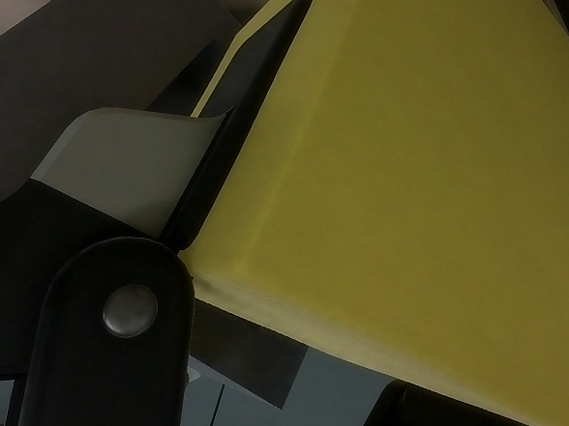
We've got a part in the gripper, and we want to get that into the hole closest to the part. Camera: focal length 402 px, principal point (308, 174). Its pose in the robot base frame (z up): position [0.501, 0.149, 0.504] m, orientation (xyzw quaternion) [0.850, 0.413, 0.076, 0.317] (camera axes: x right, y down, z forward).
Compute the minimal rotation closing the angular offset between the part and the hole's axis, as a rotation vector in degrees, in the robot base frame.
[-4, 1, -3]
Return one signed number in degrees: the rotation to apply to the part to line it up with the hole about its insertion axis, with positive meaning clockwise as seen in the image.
9
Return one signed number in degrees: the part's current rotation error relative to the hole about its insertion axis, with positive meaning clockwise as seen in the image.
-9
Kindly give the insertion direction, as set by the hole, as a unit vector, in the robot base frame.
[0.00, -0.92, -0.40]
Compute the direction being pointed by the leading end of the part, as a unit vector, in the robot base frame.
[0.05, -0.88, -0.47]
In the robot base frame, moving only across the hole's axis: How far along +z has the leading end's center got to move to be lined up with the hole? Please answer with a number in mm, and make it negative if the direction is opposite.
-4.2
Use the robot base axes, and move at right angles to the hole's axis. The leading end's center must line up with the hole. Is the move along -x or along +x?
-x
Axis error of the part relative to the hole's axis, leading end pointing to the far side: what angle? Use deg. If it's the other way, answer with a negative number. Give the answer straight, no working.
+5
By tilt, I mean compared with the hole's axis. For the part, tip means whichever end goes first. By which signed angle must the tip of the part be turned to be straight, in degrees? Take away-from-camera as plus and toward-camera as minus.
-5°
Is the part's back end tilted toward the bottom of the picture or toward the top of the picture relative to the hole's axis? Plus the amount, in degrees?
0°
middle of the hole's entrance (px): (234, 179)
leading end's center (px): (281, 195)
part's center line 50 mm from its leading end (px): (446, 159)
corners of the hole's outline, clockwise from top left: (213, 37), (340, 168), (257, 332), (61, 197)
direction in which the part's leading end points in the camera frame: [-0.56, 0.15, 0.81]
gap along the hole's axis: 20.1 mm
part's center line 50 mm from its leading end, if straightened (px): (462, 152)
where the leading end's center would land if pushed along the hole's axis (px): (241, 205)
